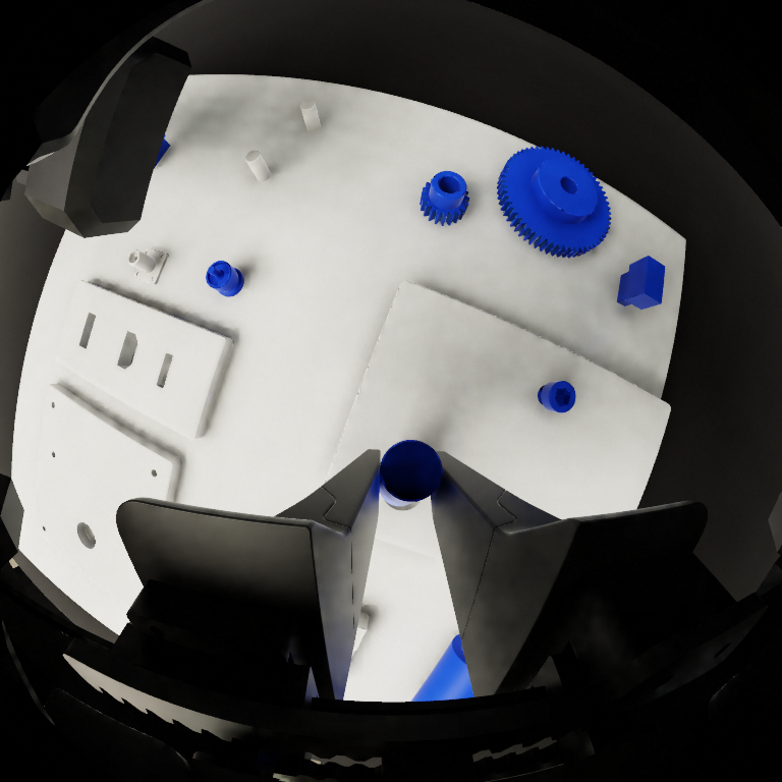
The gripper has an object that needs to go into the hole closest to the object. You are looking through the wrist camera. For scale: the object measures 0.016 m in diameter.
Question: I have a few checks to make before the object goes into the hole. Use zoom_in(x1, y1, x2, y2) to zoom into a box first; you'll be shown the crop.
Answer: zoom_in(280, 400, 500, 620)
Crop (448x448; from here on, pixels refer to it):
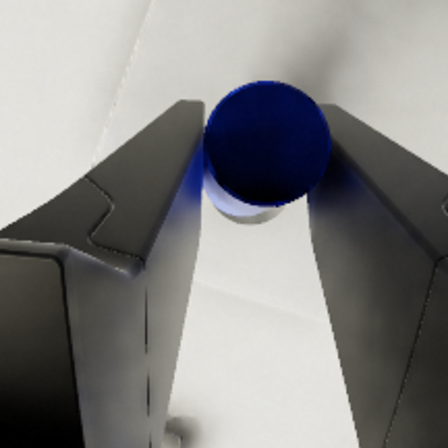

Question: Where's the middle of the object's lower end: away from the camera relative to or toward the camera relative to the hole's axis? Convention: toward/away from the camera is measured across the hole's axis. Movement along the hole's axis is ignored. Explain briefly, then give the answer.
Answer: Leading end at (243,174), hole at (251,185)
Gap along the axis ≈ 6.9 mm
Pushed straight in, it lands at (242,165)
Its miss has a component of 21.7 px toward the camera
Scale that way ≈ 4.74 px/mm
Offset = 21.7 / 4.74 = 4.6 mm
Final answer: Toward

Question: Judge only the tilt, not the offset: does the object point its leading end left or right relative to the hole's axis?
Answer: Left

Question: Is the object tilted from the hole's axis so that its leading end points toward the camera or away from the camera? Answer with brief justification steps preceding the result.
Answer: Leading end at (243,174)
30 mm back along its center line: (255,158)
If it were straight, that would be at (251,228)
The difference has a component of 65.0 px toward the camera
At about 6.27 px/mm, that's 65.0 / 6.27 = 10.4 mm
Its rear end leans asin(10.4 / 30) = 20° that way, so its leading end points away from the camera
Final answer: Away

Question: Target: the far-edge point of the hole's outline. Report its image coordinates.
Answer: (257,224)

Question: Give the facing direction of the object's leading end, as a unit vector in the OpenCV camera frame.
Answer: [-0.04, 0.34, 0.94]

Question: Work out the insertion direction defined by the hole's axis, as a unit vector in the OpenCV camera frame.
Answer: [-0.01, -0.01, 1.00]

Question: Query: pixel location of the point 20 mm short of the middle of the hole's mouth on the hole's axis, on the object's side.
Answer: (256,218)

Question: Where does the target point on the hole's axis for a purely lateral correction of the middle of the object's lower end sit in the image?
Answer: (253,196)
